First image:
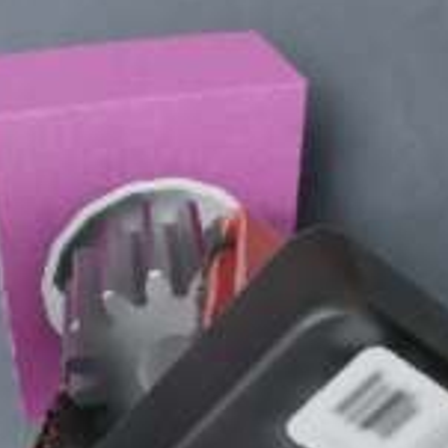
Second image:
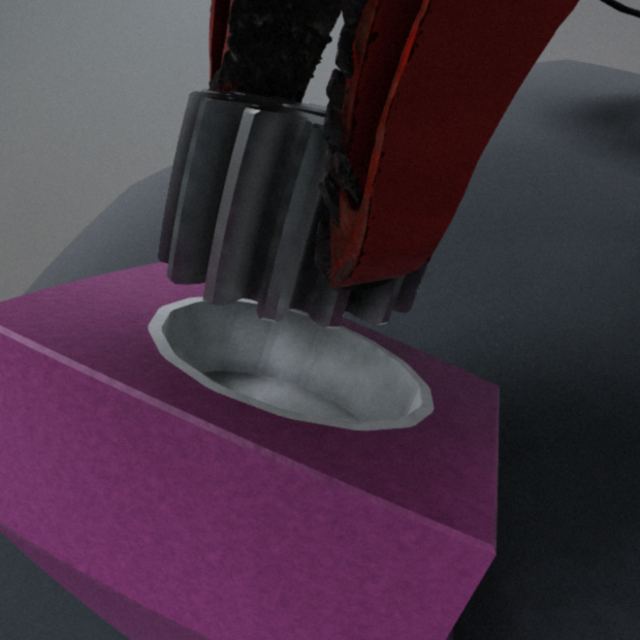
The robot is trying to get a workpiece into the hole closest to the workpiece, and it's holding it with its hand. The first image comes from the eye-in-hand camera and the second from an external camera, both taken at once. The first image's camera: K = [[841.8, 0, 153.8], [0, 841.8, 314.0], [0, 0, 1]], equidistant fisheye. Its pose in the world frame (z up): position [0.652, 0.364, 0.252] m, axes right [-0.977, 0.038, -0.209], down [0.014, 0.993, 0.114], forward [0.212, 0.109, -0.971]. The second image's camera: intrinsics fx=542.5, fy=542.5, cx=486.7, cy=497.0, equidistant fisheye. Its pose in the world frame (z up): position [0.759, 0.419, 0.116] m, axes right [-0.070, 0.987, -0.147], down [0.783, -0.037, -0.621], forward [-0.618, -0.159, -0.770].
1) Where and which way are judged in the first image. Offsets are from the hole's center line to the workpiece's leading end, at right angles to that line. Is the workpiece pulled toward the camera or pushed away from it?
pulled

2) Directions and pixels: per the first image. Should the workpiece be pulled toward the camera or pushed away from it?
pushed

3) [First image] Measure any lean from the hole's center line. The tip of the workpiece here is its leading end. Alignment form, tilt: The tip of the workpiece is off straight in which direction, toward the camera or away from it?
The tip is off straight by 5.4° away from the camera.

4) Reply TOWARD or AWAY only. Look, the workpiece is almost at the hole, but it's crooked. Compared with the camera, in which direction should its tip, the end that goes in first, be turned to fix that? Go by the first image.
TOWARD
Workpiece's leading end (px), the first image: (168, 289)
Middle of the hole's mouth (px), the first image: (155, 278)
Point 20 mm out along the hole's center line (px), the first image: (178, 335)
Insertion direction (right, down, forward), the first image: [-0.23, -0.60, 0.76]
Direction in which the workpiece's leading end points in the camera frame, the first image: [-0.07, -0.58, 0.81]
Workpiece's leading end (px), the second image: (288, 268)
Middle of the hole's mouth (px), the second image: (296, 350)
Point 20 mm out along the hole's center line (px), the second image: (338, 237)
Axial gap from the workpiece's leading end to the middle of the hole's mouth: 0.0125 m
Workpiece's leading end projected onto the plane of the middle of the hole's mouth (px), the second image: (264, 338)
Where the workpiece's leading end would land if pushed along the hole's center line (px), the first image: (154, 256)

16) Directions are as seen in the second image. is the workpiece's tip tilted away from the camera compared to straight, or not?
yes

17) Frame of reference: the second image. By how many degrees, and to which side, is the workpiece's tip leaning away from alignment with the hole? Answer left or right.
5.2 degrees, right

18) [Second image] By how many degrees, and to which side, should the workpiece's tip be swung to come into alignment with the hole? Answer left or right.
5.2 degrees, left
